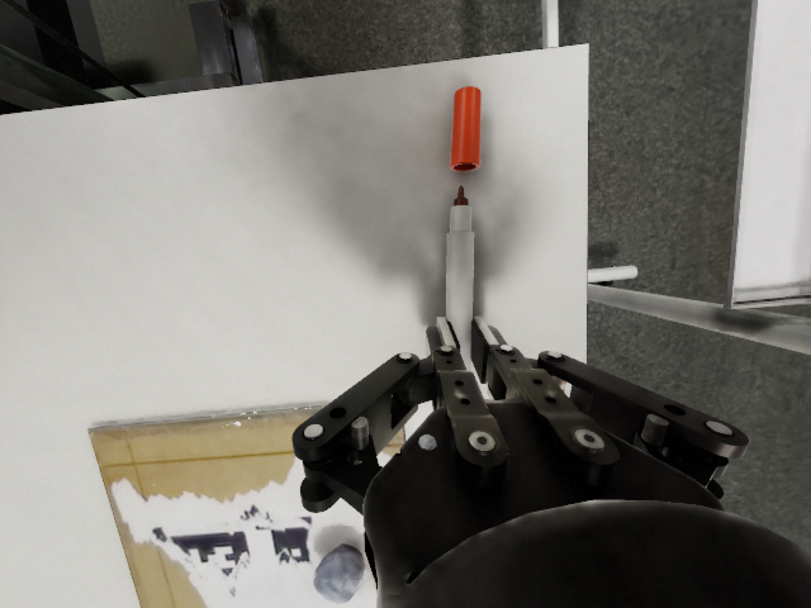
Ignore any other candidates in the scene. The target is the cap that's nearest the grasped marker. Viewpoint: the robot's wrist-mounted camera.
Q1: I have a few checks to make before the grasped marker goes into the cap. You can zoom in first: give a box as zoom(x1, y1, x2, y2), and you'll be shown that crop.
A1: zoom(410, 120, 540, 250)
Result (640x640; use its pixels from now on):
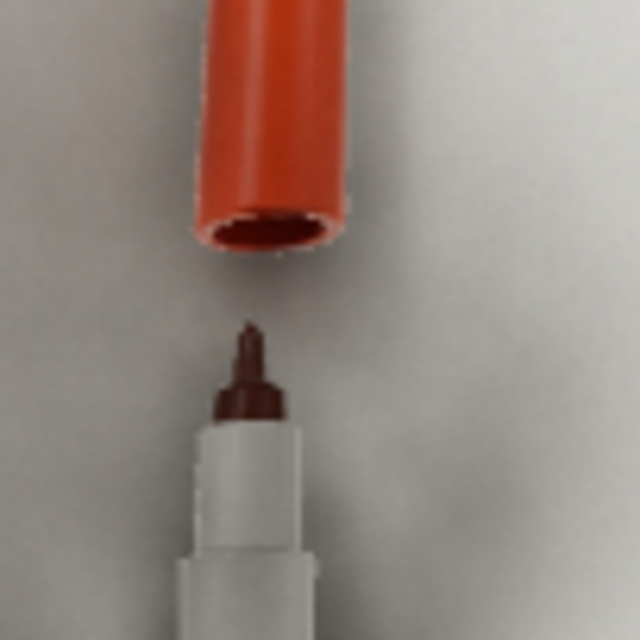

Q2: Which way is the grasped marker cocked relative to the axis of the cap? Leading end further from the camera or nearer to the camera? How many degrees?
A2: Further, 3 degrees

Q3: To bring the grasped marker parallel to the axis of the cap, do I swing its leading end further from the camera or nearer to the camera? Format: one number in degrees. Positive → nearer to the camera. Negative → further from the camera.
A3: +3

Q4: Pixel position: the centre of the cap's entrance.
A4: [268, 233]

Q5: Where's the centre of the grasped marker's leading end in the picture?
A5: [250, 318]

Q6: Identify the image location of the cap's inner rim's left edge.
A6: [213, 235]

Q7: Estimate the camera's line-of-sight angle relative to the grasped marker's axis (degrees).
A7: 75 degrees

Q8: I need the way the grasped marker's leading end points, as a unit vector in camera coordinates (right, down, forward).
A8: [-0.01, -0.99, -0.12]

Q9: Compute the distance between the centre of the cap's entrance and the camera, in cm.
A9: 17.5 cm

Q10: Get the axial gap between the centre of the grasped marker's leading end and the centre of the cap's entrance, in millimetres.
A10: 8.8 mm

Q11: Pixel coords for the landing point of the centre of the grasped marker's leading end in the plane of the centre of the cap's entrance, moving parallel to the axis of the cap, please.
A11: [253, 233]
